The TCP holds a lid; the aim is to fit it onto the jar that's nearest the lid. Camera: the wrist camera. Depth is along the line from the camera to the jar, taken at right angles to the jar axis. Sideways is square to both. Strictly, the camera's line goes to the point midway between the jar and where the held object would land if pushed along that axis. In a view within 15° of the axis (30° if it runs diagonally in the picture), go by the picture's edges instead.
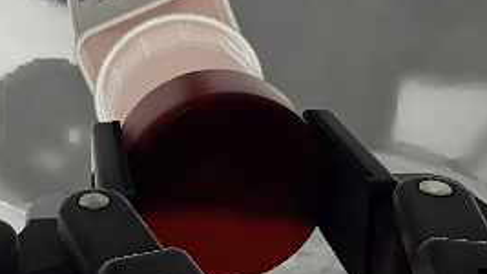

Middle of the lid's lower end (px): (210, 162)
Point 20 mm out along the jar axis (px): (207, 158)

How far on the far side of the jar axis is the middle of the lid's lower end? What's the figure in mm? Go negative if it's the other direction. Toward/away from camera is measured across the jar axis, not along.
+7.7
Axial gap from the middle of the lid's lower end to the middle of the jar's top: 8.9 mm
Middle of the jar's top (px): (189, 117)
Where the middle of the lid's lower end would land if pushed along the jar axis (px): (202, 144)

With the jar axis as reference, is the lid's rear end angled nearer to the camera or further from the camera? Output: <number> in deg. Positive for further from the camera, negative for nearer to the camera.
-3
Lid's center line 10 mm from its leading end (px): (220, 183)
